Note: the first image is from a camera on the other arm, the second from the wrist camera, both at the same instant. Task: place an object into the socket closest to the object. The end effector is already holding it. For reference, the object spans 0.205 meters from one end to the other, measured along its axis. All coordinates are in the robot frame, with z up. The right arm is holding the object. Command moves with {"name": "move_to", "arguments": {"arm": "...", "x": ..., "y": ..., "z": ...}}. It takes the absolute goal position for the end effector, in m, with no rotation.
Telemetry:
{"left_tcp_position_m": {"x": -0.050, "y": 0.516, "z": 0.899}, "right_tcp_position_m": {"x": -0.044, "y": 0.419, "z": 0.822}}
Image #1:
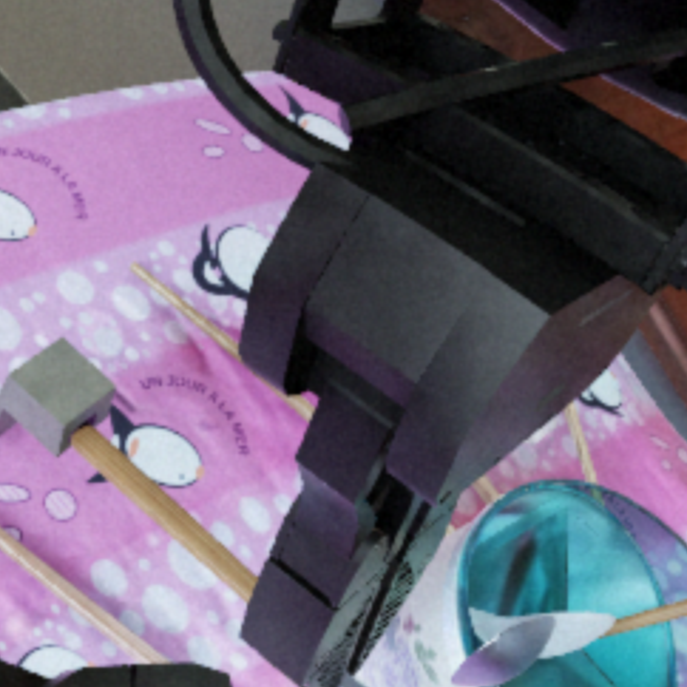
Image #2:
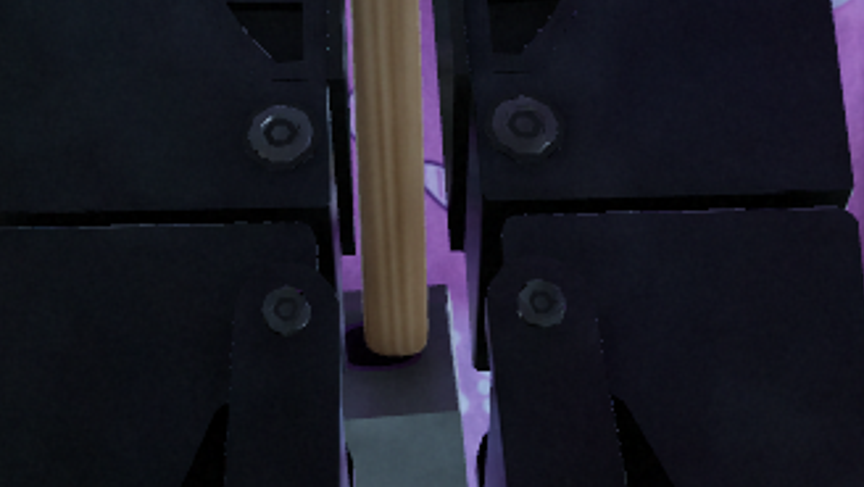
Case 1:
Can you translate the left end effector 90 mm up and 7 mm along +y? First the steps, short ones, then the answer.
Now at {"x": -0.050, "y": 0.516, "z": 0.899}
Move by {"x": 0.000, "y": 0.007, "z": 0.090}
x: -0.050 + 0.000 = -0.050
y: 0.516 + 0.007 = 0.523
z: 0.899 + 0.090 = 0.989
Answer: {"name": "move_to", "arguments": {"arm": "left", "x": -0.050, "y": 0.523, "z": 0.989}}
